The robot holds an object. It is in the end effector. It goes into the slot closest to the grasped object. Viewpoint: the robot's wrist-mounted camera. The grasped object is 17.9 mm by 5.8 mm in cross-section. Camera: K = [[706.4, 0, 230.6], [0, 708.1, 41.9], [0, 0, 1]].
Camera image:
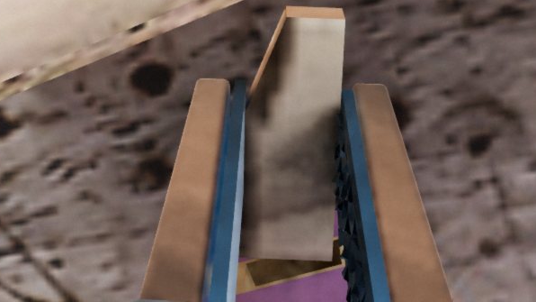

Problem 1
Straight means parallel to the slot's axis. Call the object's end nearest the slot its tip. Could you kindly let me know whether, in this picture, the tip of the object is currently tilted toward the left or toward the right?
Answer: The tip is tilted toward the left.
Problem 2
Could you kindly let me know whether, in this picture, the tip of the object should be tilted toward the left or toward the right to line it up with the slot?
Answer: The tip should be tilted toward the right.
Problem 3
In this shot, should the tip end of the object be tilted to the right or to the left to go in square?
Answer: It should be tilted to the right.
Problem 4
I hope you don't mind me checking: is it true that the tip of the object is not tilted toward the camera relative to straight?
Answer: Yes
